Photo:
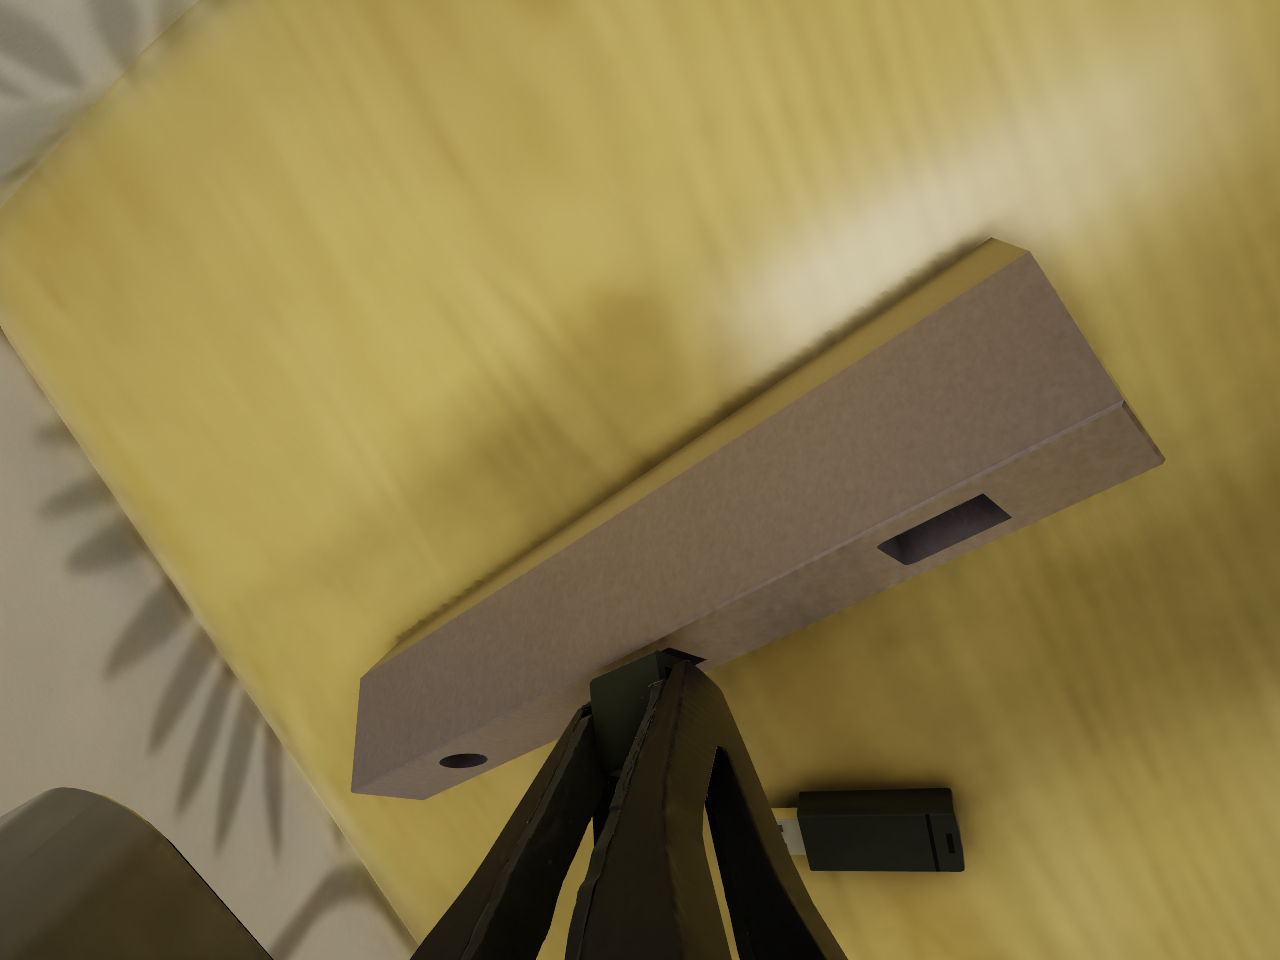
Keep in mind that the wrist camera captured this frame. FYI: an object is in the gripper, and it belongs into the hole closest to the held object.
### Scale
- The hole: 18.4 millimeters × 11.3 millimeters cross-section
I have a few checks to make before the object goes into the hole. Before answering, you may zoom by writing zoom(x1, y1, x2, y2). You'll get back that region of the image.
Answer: zoom(480, 570, 760, 850)
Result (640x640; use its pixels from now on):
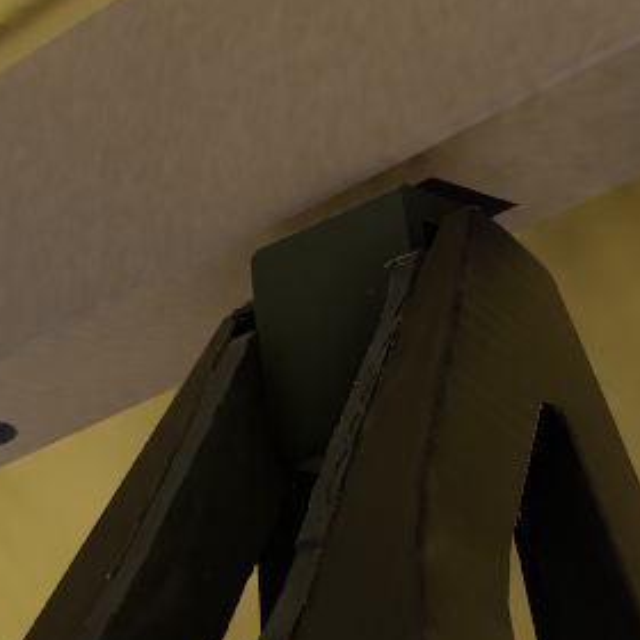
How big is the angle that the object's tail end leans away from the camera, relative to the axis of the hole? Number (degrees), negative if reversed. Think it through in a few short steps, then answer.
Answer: If it were straight, the object would be seen about 68° from end-on
It's seen about 69° from end-on
Its tail end leans 69 - 68 = 1° farther from the camera, so its leading end points closer to the camera
So: 1
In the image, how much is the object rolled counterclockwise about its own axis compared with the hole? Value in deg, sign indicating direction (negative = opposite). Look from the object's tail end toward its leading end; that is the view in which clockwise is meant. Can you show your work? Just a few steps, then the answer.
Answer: Across its leading end, its midline runs from (280, 260) to (434, 194)
Matched to the hole, that would run from (286, 262) to (428, 192)
So it's rolled about 5° clockwise
So: -5
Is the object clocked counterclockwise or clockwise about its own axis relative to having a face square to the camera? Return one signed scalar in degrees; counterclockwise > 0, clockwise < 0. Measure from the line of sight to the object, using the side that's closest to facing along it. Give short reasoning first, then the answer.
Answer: Across its leading end, its midline runs from (280, 260) to (434, 194)
Square to the camera, that would run from (257, 244) to (453, 212)
So it's rolled about 35° counterclockwise
So: 35
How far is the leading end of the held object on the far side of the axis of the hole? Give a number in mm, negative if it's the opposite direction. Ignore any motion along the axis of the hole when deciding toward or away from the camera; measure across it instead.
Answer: -9.8
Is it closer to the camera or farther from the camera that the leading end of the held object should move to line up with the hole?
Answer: Farther
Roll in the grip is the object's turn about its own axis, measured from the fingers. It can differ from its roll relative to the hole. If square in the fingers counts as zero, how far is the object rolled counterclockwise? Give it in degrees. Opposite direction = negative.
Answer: 1
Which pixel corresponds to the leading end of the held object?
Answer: (355, 228)
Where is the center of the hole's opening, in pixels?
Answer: (397, 229)
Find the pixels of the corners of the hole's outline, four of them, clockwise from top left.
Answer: (277, 253), (432, 176), (518, 204), (365, 275)
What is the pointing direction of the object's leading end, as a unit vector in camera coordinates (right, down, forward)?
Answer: [-0.15, -0.81, 0.56]
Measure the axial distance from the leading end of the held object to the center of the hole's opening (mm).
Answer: 3.3
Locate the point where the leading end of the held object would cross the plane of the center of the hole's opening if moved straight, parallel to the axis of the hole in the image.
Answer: (350, 190)
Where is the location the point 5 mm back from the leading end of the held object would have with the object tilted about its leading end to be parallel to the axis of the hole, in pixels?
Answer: (362, 287)
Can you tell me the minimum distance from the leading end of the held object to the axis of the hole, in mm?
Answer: 10.4
